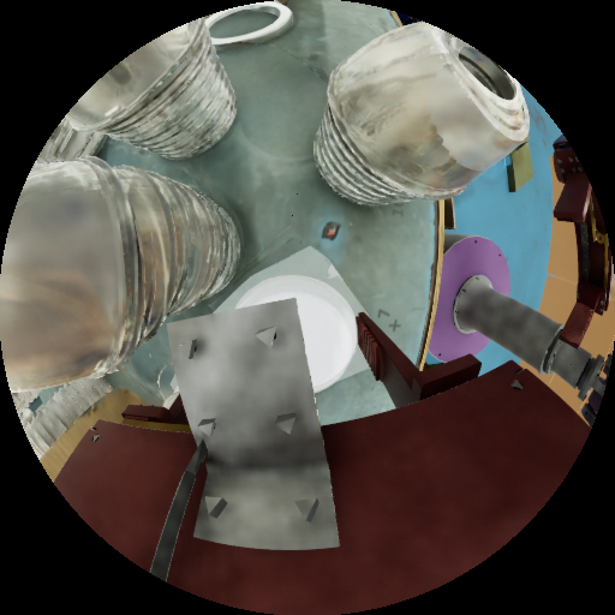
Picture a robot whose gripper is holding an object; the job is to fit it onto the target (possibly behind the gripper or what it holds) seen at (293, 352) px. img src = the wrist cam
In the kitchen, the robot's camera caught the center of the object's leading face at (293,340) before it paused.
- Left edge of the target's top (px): (233,348)
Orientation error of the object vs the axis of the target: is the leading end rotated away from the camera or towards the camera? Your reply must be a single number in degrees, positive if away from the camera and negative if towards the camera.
-2
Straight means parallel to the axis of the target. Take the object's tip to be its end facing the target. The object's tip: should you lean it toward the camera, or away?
away
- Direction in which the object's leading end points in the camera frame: [-0.05, -0.35, 0.93]
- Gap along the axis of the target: 6.8 mm
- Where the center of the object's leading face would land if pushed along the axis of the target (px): (293,335)
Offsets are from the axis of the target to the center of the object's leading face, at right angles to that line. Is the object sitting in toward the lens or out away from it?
in
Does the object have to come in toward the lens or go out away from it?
out
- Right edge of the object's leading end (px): (357,341)
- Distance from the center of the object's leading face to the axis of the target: 13.4 mm
